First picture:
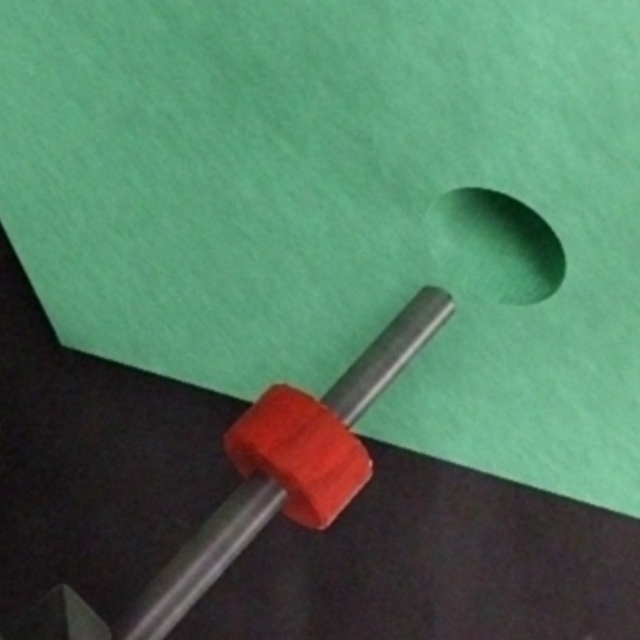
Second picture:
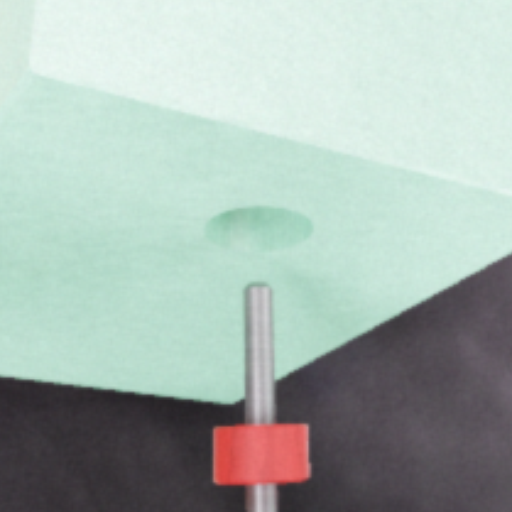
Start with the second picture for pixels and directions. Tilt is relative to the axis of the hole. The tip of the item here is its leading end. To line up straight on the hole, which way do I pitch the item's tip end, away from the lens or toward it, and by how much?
Away from the lens, 14°
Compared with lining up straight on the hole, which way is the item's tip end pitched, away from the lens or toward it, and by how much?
Toward the lens, 14°
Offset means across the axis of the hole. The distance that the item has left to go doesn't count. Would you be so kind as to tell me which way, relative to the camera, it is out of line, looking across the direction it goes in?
Away from the camera
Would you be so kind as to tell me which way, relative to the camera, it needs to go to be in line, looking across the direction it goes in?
Toward the camera
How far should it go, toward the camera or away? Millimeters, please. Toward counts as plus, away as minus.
+2.7 mm
